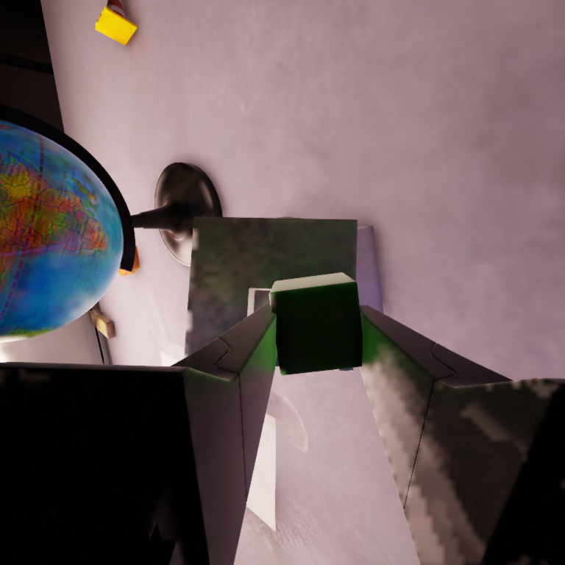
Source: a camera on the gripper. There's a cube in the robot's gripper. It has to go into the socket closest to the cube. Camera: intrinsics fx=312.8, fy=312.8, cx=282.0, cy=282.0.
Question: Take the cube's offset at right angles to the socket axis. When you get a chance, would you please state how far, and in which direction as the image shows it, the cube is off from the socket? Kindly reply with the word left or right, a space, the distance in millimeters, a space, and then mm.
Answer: right 18.3 mm
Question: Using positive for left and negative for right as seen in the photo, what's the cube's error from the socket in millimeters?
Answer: -18.3 mm
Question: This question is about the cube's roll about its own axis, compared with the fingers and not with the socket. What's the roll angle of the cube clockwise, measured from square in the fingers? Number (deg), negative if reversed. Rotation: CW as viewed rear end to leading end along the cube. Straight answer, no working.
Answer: -9
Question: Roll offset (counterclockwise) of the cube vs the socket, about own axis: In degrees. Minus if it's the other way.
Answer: 10
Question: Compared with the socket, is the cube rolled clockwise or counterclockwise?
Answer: Counterclockwise
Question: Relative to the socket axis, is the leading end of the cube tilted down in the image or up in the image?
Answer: Up
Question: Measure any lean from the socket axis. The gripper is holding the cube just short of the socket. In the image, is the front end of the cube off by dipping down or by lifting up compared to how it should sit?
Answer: up
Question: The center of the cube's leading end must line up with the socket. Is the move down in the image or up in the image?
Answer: Down
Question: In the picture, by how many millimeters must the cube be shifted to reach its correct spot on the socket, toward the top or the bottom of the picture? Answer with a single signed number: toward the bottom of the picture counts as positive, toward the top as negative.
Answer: +3.6 mm
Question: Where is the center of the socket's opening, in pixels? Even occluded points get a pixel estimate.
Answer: (275, 317)
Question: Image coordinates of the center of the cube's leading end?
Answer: (312, 310)
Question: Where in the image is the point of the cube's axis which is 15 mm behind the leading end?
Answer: (315, 320)
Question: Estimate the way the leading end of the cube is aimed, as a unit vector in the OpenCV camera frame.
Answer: [0.04, -0.14, 0.99]
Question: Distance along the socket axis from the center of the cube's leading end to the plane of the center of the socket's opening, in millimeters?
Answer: Unclear from nearly end-on: roughly 25 to 42 mm. A side view would settle it.
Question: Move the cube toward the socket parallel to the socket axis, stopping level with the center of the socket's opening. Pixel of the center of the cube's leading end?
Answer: (312, 310)
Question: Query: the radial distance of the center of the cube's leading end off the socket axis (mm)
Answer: 18.7
